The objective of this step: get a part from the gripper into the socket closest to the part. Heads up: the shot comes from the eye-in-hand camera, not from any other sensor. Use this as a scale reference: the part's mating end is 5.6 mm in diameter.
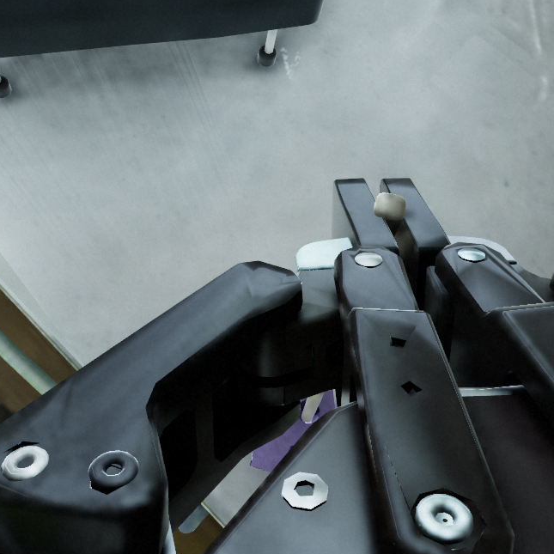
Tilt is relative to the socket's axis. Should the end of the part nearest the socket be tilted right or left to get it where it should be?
right
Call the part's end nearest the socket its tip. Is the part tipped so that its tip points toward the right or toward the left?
Its tip points toward the left.
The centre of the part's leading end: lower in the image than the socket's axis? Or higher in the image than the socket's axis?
Lower
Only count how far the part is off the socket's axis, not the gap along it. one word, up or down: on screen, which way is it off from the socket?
down
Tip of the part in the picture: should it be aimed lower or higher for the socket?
higher
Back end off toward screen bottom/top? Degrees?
Toward screen top, 19°
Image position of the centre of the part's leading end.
(306, 417)
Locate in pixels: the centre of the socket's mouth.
(308, 411)
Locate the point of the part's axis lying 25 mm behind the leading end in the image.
(311, 406)
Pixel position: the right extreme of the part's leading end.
(312, 417)
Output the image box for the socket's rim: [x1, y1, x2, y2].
[297, 399, 319, 423]
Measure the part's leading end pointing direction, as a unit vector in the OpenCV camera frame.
[-0.01, 0.50, 0.87]
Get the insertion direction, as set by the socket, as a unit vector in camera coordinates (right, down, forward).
[0.13, 0.19, 0.97]
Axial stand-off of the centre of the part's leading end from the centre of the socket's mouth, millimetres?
Hard to tell from nearly end-on: about 0 to 32 mm. A look from the side would help.
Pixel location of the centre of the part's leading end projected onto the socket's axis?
(307, 413)
